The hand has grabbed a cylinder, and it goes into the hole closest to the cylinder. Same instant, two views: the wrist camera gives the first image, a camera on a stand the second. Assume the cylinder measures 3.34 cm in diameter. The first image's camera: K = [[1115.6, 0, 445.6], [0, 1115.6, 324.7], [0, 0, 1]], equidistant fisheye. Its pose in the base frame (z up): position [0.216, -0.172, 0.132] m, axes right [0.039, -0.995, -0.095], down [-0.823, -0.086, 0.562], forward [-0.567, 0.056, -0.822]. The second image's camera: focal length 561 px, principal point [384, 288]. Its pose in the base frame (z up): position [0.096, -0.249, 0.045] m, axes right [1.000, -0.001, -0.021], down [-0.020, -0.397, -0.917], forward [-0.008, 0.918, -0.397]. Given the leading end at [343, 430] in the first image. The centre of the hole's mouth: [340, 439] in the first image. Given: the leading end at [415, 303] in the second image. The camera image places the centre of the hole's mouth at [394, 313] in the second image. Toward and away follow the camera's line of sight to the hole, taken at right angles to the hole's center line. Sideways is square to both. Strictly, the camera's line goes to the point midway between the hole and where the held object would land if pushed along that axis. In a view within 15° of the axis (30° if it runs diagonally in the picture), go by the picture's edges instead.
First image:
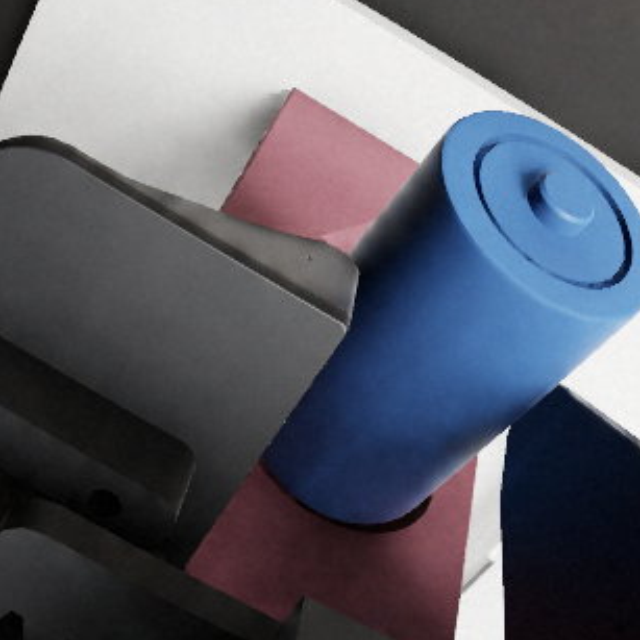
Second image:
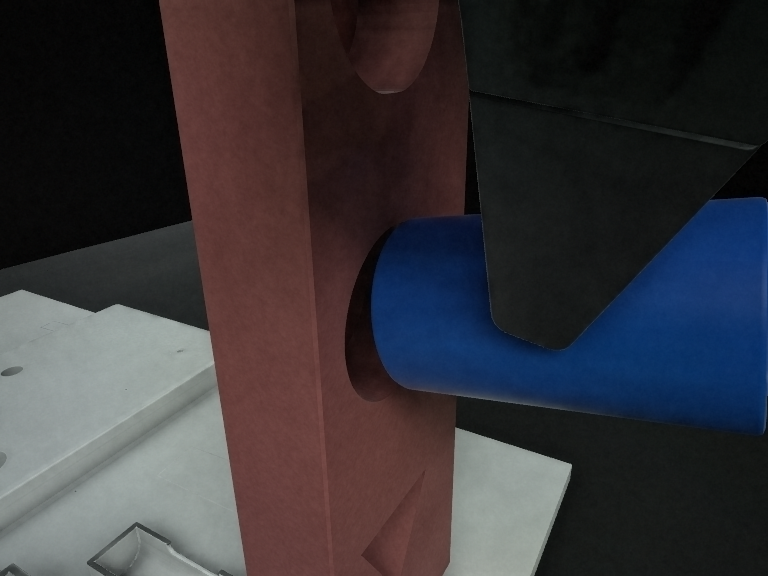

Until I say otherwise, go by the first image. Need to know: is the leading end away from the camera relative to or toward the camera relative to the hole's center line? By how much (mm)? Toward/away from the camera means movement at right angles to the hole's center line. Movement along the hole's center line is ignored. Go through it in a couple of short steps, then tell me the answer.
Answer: The first image: leading end at [343, 430], hole at [340, 439]
The second image: leading end at [415, 303], hole at [394, 313]
Let g be the gap along the axis, d the offset away from the first image's camera, and s the offset to the right in the first image
s ≈ -0.6 mm
In the first image it looks 1.4 mm out along the axis: 0.78 g + 0.63 d = 1.4
In the second image it looks -2.8 mm across the axis (down is positive): 0.97 d + 0.24 s = -2.8
Solving: g = 4.0 mm, d = -2.7 mm
Answer: Toward, 2.7 mm
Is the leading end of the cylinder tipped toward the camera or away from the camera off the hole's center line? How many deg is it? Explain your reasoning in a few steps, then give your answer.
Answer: Leading end at [343, 430]
50 mm back along its center line: [521, 243]
If it were straight, that would be at [523, 202]
The difference has a component of 27.6 px toward the camera
At about 3.15 px/mm, that's 27.6 / 3.15 = 8.8 mm
Its rear end leans asin(8.8 / 50) = 10° that way, so its leading end points away from the camera
Answer: Away, 10°
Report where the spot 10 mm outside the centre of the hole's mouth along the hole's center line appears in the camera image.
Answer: [371, 401]
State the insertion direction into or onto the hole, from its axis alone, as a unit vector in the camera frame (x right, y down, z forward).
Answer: [-0.54, 0.67, 0.52]
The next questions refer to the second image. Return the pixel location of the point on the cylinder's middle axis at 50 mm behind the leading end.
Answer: [705, 313]
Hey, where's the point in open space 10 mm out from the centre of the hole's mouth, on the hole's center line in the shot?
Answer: [439, 323]
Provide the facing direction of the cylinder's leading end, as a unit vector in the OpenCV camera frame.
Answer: [-0.84, -0.02, 0.55]
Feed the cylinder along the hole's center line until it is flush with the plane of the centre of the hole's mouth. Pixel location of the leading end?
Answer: [397, 299]
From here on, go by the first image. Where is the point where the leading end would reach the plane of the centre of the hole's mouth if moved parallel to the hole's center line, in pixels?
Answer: [330, 446]
